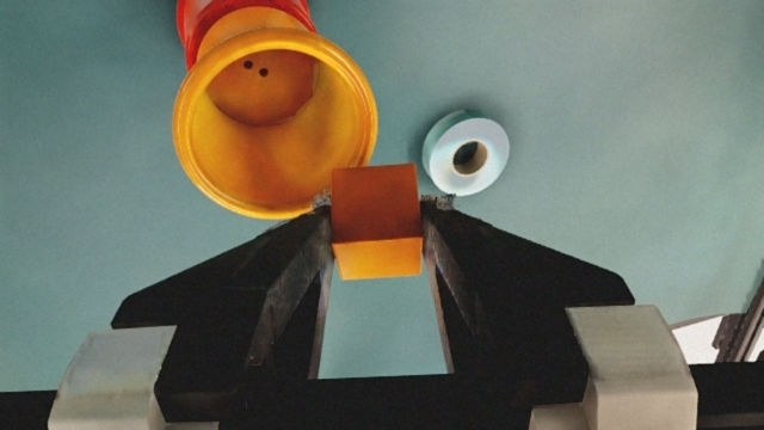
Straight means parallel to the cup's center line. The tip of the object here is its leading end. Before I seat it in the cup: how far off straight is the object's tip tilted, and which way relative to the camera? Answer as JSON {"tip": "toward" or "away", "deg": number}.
{"tip": "toward", "deg": 23}

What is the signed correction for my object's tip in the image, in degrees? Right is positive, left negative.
-19°

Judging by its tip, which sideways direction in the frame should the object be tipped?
Left

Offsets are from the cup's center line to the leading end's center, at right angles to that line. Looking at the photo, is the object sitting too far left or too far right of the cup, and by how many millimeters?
Too far right, 19 mm

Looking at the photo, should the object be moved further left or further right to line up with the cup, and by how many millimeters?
Further left, 19 mm

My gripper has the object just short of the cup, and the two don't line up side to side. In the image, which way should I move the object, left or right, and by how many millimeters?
Left, 19 mm

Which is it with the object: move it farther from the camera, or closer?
Move it closer to the camera, 25 mm.

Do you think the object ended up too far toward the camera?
No
